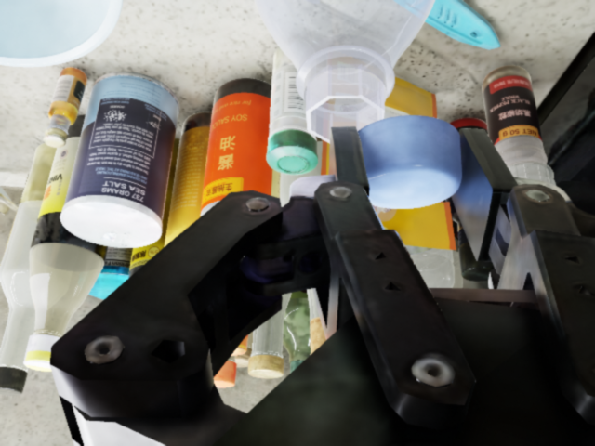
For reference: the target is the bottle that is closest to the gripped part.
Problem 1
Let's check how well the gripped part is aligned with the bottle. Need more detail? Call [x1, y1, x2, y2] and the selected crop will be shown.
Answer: [240, 0, 580, 340]
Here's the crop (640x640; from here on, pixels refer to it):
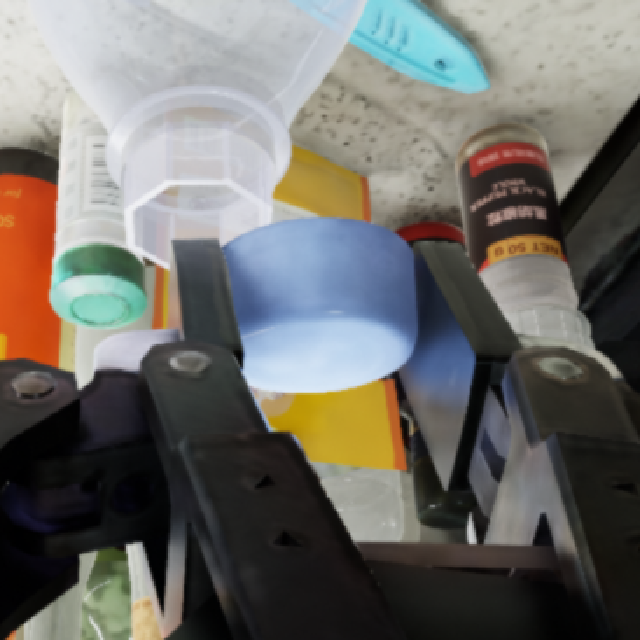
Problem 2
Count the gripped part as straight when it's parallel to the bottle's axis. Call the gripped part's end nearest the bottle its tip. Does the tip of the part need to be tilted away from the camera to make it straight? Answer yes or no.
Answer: yes
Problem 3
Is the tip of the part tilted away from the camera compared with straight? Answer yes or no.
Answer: no
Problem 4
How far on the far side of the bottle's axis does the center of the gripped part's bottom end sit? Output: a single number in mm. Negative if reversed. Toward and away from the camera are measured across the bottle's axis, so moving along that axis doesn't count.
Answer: -8
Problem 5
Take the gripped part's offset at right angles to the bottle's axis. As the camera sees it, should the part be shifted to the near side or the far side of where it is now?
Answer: the far side
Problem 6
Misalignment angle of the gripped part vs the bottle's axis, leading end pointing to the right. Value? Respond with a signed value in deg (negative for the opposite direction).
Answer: 0
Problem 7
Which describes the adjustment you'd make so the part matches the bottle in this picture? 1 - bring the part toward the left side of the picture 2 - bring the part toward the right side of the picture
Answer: 1
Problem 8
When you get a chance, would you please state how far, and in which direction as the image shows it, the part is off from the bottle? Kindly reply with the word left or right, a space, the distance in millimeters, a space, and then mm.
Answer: right 18 mm
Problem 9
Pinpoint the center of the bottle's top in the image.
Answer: (197, 227)
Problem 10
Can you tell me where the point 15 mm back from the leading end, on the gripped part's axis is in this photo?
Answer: (313, 357)
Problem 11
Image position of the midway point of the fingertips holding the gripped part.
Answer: (307, 295)
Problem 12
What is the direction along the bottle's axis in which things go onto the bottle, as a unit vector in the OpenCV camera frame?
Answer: [0.03, -0.88, 0.47]
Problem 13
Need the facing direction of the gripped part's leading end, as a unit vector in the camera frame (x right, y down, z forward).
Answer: [0.01, -0.93, 0.36]
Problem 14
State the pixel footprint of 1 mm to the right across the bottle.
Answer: 5.8
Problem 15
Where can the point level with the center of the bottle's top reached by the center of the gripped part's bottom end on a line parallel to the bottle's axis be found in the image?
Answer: (303, 192)
